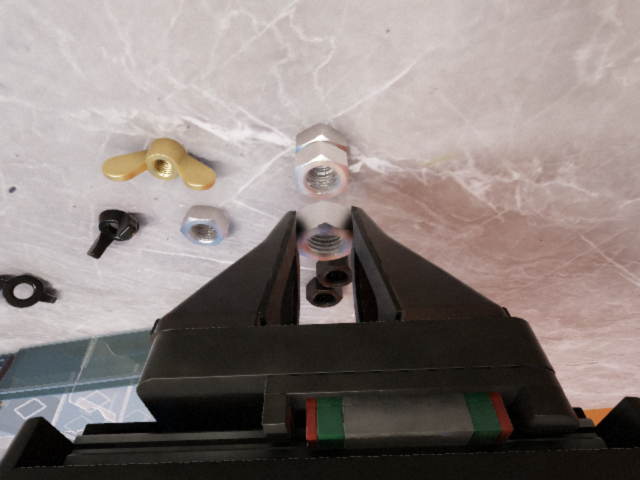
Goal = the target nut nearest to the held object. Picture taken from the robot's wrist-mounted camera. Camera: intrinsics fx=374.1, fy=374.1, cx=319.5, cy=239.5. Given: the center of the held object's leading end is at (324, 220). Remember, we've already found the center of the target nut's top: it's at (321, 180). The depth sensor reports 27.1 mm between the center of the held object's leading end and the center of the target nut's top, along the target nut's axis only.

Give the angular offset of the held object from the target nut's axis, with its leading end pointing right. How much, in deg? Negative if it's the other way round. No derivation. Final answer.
0

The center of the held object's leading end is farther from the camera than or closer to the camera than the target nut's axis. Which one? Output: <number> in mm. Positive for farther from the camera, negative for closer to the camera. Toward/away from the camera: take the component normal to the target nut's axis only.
-2.5

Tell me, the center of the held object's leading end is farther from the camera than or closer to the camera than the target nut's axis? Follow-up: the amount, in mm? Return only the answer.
Closer, 2.5 mm

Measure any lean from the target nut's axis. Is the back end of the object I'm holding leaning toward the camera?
No.

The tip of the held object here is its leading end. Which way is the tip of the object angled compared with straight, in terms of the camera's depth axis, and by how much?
Toward the camera, 7°

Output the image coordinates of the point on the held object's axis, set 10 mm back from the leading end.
(325, 241)

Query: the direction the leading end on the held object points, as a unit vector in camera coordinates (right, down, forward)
[-0.02, -0.83, 0.55]

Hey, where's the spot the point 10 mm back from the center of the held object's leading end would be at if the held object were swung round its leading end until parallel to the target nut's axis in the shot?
(324, 239)

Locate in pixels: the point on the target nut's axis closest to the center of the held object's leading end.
(323, 224)

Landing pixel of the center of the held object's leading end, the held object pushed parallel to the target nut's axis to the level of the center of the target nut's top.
(322, 176)
